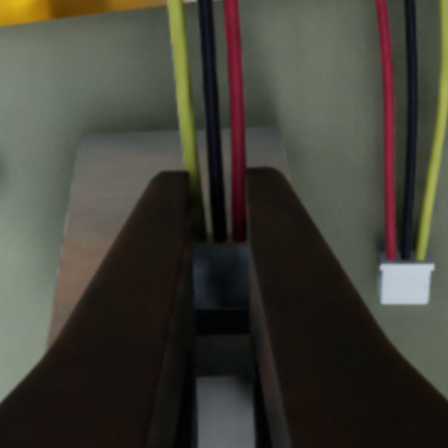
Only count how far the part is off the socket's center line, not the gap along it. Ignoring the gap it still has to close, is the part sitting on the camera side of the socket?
Yes

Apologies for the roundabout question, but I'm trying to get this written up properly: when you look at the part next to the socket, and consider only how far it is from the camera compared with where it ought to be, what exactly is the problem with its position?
It's too close to the camera

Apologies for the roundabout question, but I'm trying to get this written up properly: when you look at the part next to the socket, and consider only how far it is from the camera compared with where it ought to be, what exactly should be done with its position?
Move it farther from the camera

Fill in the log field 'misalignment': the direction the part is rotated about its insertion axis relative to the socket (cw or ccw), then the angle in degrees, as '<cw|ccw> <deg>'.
cw 3.6

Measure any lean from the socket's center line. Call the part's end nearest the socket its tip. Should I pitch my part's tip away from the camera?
Yes.

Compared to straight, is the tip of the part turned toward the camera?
Yes

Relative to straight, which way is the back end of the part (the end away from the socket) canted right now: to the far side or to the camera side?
Far side
